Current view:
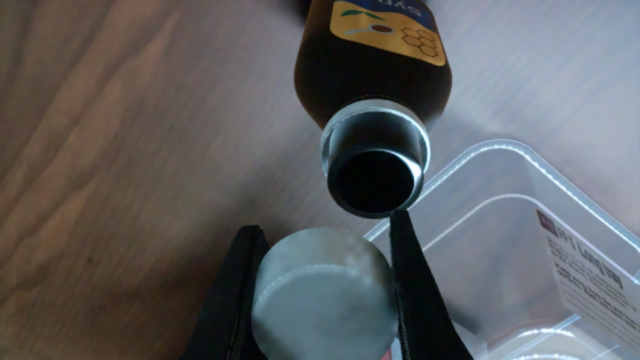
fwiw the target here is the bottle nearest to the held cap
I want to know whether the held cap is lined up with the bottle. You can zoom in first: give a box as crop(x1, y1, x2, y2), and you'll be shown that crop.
crop(190, 0, 550, 360)
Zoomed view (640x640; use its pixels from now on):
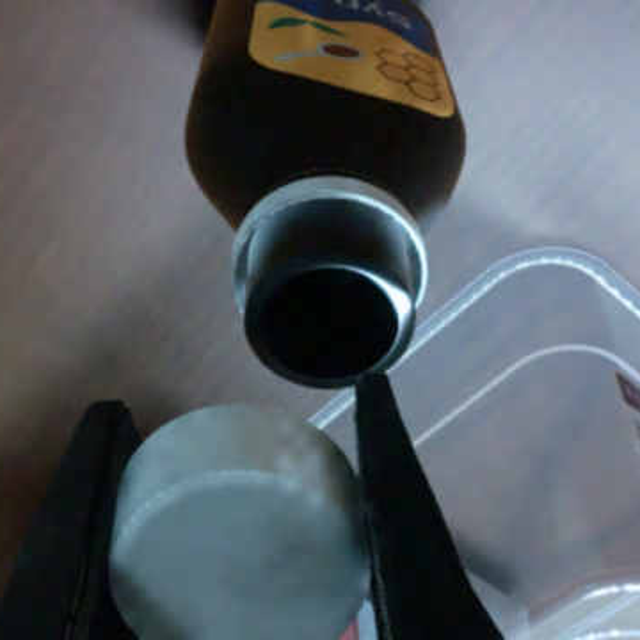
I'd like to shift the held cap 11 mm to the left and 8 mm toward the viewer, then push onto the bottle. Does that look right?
Not yet. That move goes the wrong way. Tilt the held cap's rear end 3 deg to the left and 10 deg away from the viewer, pivoting on its leading end. Move the held cap 11 mm to the right and 8 mm toward the viewer. Then guide it straight on.
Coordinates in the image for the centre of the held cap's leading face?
(239,509)
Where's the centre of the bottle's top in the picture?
(329,325)
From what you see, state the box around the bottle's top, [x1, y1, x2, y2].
[242, 252, 415, 392]
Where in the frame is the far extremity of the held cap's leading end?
(240,604)
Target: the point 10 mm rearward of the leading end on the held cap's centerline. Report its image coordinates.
(239,559)
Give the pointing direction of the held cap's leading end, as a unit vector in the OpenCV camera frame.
[0.01, -0.43, 0.90]
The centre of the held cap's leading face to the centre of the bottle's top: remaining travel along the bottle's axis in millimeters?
29 mm
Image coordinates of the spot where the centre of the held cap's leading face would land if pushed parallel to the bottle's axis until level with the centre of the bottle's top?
(249,365)
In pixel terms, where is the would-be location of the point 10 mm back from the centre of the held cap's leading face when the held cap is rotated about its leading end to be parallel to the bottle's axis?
(234,571)
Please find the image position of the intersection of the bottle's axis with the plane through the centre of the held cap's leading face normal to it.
(333,467)
